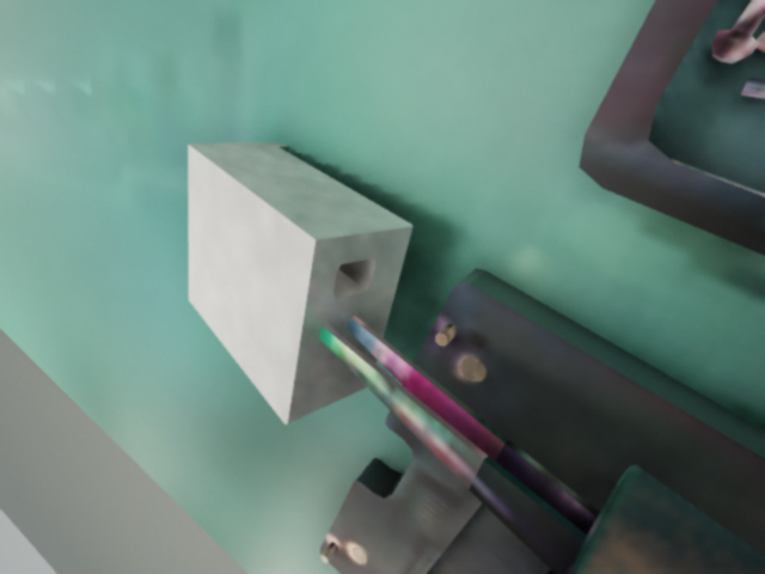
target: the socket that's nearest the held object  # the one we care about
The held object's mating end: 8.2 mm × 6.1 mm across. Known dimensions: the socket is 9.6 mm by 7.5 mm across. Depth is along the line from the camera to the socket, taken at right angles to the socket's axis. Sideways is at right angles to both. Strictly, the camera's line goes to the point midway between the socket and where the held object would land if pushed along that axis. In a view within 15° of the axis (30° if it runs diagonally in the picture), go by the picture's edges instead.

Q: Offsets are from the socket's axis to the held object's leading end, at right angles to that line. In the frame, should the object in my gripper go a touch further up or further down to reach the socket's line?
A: up
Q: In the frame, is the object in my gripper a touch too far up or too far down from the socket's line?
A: down
